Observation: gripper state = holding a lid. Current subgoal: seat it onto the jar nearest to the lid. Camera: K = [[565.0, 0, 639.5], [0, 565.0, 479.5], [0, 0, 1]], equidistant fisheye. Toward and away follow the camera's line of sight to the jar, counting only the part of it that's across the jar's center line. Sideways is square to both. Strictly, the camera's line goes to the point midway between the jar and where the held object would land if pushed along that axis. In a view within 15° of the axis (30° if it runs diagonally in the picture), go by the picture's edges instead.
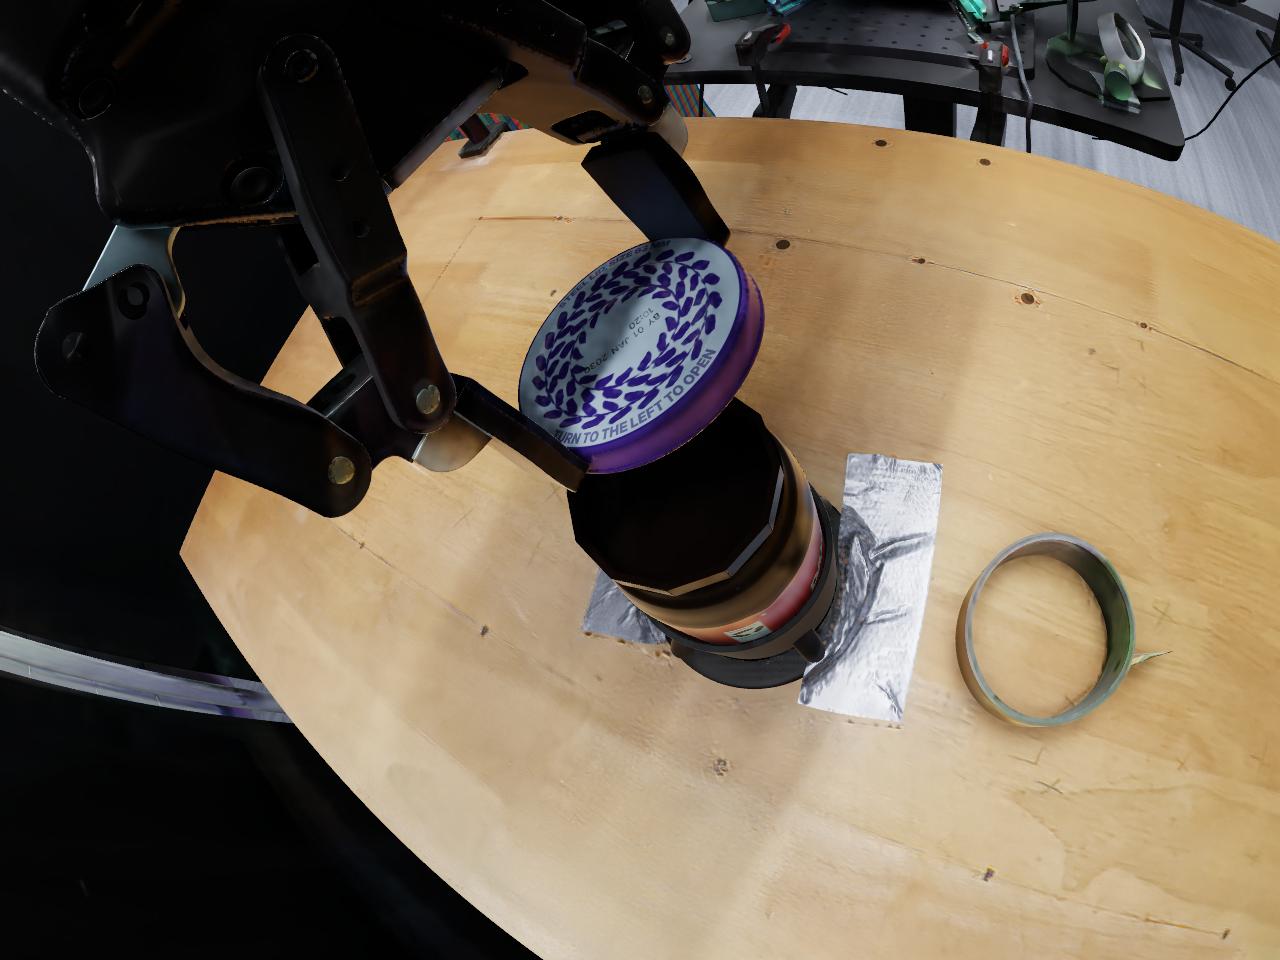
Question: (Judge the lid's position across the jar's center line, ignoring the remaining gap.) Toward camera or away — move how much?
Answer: 18.7 mm toward the camera.
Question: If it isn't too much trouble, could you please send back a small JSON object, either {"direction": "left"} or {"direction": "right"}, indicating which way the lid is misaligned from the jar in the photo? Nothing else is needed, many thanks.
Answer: {"direction": "right"}
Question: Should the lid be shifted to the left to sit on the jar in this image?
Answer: Yes
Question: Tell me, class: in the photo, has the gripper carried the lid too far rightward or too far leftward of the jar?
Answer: It has carried it too far rightward.
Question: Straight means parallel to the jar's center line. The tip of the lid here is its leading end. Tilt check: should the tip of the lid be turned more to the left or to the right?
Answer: left
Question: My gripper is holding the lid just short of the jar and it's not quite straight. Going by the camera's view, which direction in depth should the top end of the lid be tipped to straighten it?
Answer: Toward the camera
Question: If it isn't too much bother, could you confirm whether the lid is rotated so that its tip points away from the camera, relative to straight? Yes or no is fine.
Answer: No
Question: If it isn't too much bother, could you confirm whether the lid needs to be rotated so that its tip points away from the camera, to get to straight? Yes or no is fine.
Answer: Yes
